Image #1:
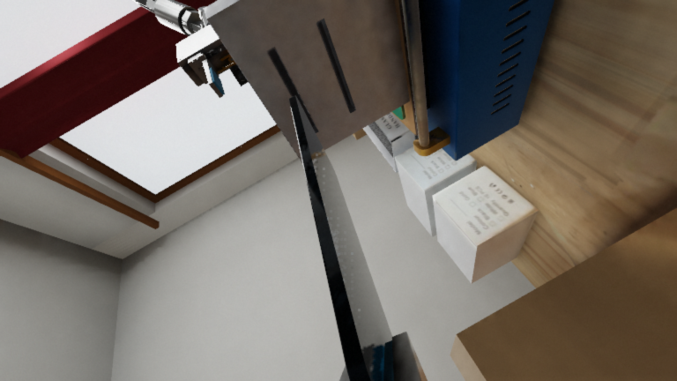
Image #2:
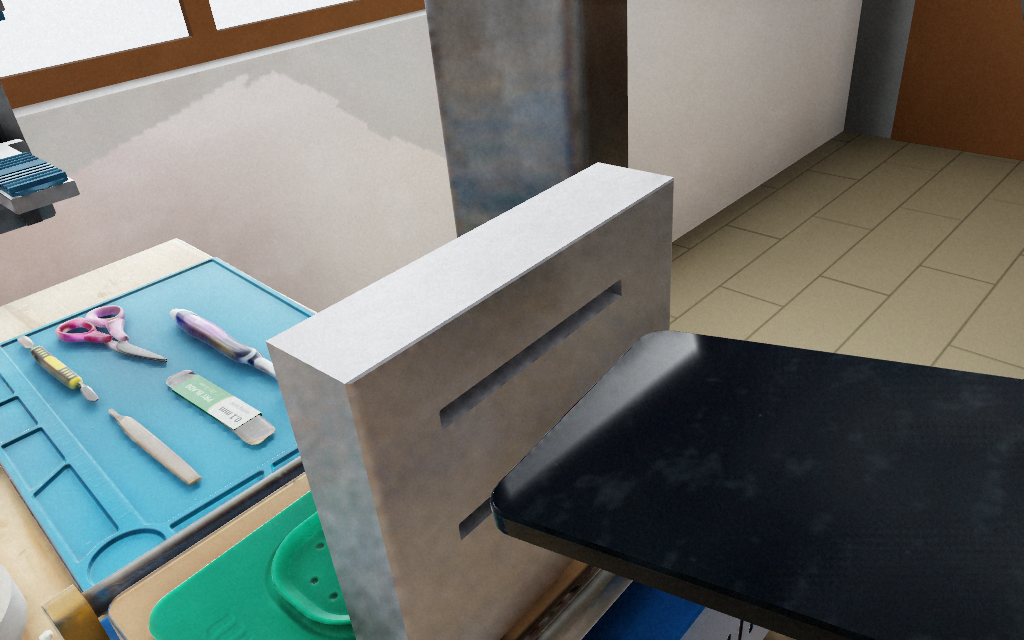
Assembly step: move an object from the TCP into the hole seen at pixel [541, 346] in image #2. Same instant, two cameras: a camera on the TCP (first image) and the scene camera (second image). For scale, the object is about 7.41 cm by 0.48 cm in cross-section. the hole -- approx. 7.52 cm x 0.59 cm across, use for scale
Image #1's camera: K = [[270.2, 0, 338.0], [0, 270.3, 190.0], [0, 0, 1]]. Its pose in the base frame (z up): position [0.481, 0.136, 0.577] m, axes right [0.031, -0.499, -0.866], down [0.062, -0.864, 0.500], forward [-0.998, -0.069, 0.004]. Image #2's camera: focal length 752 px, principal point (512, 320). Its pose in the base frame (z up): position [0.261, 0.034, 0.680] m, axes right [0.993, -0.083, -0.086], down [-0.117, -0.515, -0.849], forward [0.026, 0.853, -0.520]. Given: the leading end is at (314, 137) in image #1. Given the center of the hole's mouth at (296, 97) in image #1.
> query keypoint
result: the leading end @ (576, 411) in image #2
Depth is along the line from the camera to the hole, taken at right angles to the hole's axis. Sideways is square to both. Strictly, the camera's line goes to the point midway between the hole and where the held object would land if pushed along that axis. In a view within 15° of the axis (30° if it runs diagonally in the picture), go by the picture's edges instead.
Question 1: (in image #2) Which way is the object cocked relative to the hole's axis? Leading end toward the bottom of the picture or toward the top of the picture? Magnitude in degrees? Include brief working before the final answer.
Leading end at (576, 411)
50 mm back along its center line: (807, 462)
If it were straight, that would be at (795, 507)
The difference has a component of 45.9 px toward the top of the picture
At about 5.43 px/mm, that's 45.9 / 5.43 = 8.5 mm
Its back end leans asin(8.5 / 50) = 10° that way, so its leading end points toward the bottom of the picture
So: 10° down
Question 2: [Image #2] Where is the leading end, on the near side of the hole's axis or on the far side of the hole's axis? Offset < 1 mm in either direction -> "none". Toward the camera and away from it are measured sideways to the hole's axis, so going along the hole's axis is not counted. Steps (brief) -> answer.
Image #2: leading end at (576, 411), hole at (541, 346)
Image #1: leading end at (314, 137), hole at (296, 97)
Let g be the gap along the axis, d the offset away from image #2's camera, and s the offset downward in image #2
s ≈ 11.2 mm
In image #2 it looks 12.6 mm out along the axis: 0.84 g + 0.55 d - 0.02 s = 12.6
In image #1 it looks 30.3 mm out along the axis: 0.48 g - 0.6 d + 0.64 s = 30.3
Solving: g = 26.6 mm, d = -17.3 mm
So: Near side
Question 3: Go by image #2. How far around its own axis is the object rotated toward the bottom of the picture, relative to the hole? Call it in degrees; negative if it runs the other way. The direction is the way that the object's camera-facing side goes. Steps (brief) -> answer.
Across its leading end, its midline runs from (575, 402) to (578, 420)
Matched to the hole, that would run from (575, 402) to (578, 419)
So it's rolled about 1° toward the top of the picture
So: -1
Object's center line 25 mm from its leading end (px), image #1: (319, 156)
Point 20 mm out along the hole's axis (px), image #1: (304, 109)
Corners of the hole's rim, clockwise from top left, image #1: (266, 51), (274, 46), (318, 131), (312, 135)
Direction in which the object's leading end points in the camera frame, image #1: [-0.22, -0.66, 0.72]
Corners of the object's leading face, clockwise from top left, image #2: (644, 331), (646, 347), (487, 515), (482, 496)
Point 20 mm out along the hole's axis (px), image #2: (604, 371)
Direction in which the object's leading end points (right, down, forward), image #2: [-0.80, -0.12, 0.59]
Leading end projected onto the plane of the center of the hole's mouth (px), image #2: (489, 372)
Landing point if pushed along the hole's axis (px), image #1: (303, 119)
